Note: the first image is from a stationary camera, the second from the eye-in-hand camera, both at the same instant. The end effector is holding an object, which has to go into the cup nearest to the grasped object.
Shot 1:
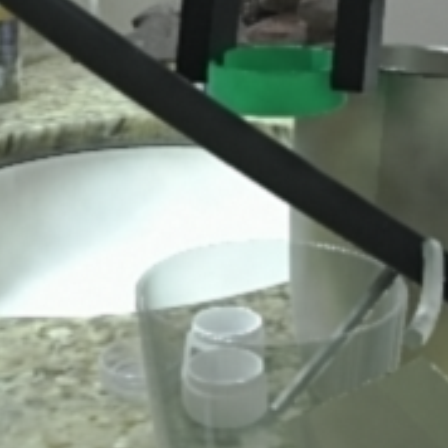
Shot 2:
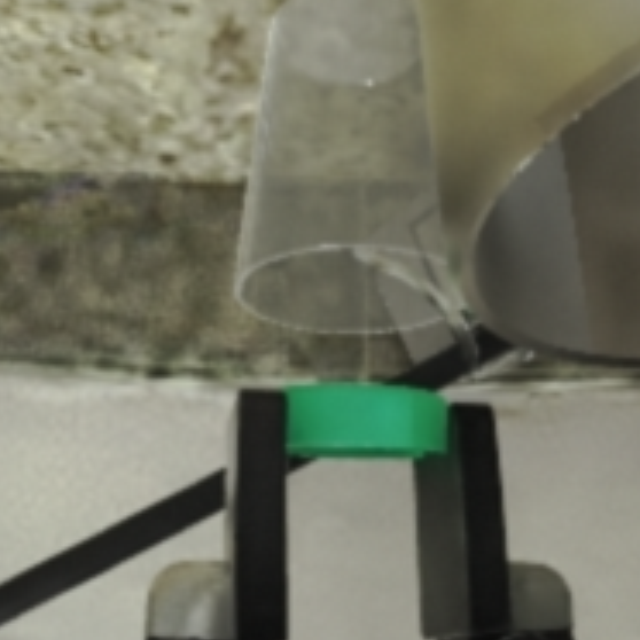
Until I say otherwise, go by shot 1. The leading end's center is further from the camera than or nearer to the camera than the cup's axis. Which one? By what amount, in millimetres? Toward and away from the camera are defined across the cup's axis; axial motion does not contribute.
Further, 31.0 mm
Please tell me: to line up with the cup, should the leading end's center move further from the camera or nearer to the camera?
Nearer
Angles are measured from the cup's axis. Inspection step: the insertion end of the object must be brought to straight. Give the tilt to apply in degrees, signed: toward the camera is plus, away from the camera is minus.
4.9°
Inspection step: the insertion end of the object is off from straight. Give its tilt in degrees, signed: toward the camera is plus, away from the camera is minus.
-4.9°
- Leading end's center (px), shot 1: (277, 100)
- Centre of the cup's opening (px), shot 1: (271, 283)
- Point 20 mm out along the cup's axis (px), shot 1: (274, 182)
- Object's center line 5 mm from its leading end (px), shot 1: (277, 78)
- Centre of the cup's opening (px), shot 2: (354, 296)
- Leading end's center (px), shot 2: (356, 397)
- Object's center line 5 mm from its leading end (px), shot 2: (355, 426)
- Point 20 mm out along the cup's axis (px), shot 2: (354, 385)
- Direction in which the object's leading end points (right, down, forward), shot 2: [0.04, -0.94, 0.35]
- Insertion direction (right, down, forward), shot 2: [0.01, -0.90, 0.43]
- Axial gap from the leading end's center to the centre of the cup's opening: 30.0 mm
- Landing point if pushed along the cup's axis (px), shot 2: (355, 234)
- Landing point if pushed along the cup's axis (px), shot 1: (271, 232)
